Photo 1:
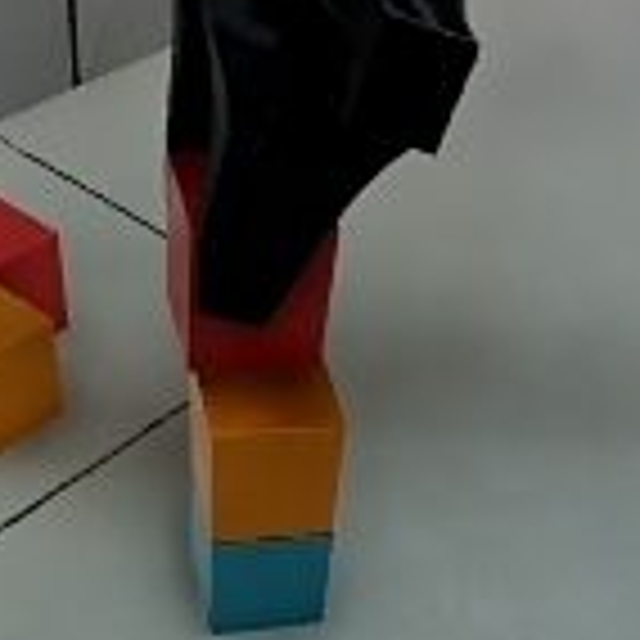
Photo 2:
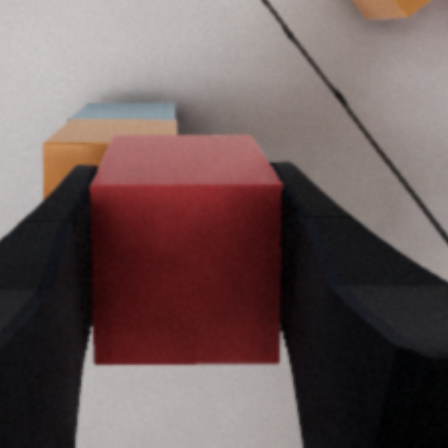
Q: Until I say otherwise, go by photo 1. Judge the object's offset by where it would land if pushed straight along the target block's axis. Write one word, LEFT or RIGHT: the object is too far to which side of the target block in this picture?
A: LEFT

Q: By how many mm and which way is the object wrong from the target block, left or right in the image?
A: 8.2 mm left

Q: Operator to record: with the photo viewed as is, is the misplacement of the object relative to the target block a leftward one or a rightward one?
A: Leftward

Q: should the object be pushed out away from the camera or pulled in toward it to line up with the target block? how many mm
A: pulled in toward the camera, 20.7 mm

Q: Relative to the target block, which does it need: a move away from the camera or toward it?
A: toward

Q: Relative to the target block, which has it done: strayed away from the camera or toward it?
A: away
